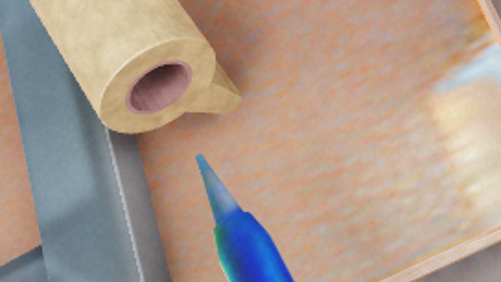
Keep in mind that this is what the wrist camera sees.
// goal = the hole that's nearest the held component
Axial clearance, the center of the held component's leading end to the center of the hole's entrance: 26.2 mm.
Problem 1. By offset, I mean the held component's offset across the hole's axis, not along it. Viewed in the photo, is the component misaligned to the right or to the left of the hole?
Left
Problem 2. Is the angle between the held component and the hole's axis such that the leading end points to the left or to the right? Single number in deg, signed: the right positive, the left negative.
6
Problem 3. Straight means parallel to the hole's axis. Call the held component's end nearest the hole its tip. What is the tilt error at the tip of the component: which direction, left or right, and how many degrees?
Right, 6°
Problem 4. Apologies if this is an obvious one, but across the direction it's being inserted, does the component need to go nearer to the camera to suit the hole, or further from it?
further
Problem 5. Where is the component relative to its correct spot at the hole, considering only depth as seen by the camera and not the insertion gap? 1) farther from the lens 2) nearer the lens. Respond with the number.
2
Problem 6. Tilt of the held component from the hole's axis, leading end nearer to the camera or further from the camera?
further
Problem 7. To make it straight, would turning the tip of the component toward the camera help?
Yes
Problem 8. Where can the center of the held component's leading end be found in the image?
(198, 156)
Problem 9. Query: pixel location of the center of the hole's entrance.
(159, 87)
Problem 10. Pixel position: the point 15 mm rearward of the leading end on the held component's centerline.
(226, 211)
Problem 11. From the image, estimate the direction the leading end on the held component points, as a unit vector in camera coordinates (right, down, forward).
[-0.37, -0.71, 0.60]
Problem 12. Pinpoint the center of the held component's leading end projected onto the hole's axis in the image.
(213, 169)
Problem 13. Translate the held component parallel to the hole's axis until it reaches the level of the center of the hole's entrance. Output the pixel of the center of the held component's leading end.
(143, 72)
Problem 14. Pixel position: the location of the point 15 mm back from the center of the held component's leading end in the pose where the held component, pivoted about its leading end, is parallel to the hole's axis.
(233, 209)
